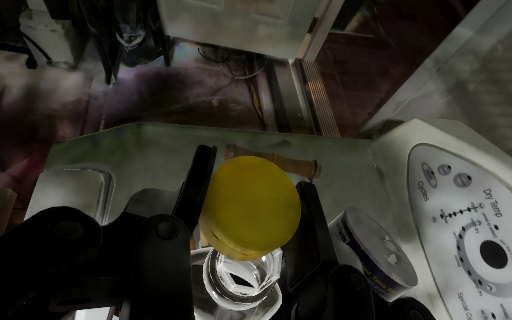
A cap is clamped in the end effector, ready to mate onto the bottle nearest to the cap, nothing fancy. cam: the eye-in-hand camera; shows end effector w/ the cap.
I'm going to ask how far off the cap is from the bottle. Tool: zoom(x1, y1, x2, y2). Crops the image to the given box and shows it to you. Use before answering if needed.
zoom(140, 130, 330, 320)
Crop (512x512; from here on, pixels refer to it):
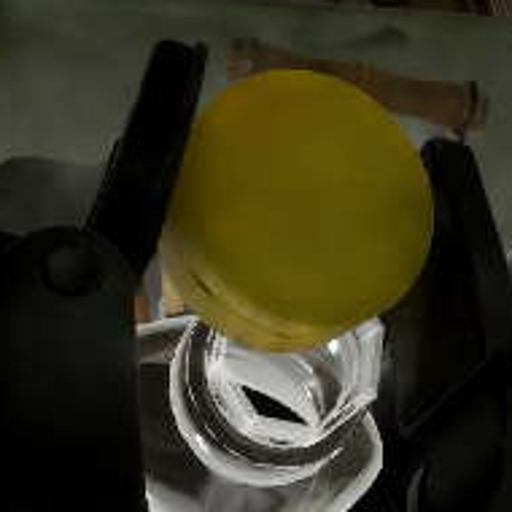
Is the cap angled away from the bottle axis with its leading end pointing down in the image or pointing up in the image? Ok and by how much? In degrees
0 degrees
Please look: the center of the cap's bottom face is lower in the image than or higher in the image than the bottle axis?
higher
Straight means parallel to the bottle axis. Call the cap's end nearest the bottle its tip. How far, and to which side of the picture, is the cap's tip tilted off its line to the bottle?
8° to the left
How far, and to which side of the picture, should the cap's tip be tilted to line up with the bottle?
8° to the right
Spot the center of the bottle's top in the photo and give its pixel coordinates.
(302, 342)
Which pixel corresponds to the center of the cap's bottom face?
(275, 227)
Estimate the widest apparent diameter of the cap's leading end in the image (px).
245
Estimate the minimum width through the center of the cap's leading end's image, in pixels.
219
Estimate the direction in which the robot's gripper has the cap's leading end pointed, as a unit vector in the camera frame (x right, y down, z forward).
[-0.36, 0.48, 0.80]
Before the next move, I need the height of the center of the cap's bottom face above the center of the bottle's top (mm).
24.5
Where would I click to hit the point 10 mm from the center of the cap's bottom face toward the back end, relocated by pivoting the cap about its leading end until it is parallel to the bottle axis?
(290, 201)
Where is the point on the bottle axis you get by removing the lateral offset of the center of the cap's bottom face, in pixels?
(341, 304)
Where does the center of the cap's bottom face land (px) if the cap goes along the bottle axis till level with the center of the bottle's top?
(248, 276)
